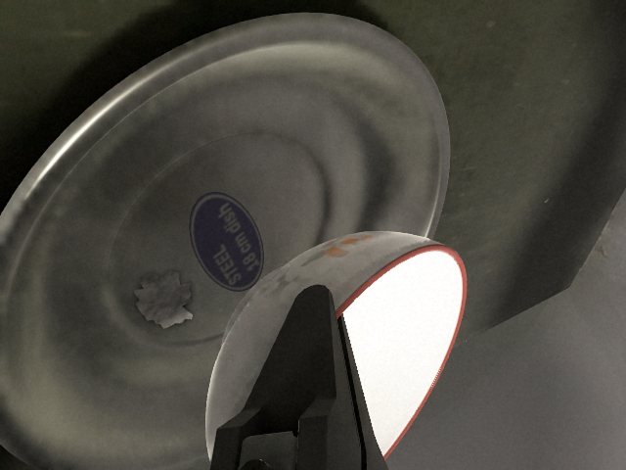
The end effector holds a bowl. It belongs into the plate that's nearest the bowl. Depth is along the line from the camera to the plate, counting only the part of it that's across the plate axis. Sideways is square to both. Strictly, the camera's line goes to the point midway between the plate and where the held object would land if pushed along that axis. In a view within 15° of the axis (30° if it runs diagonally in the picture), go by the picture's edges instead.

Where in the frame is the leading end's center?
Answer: [273, 322]
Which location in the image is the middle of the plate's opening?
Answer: [269, 287]
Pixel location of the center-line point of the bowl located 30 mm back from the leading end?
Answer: [349, 380]
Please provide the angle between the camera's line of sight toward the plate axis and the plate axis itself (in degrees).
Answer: 54°
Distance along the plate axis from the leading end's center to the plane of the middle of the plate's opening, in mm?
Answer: 9.6 mm
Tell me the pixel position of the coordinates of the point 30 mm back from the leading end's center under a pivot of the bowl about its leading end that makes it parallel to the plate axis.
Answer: [337, 392]
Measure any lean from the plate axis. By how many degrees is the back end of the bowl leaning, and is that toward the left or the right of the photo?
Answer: 9°, toward the right.
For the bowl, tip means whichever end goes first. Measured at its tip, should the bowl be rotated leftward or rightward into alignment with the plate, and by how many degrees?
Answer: Rightward, 9°
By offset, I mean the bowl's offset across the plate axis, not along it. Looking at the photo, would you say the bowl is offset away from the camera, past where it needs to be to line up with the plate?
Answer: Yes
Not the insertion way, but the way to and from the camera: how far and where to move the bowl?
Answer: 1.4 mm closer to the camera
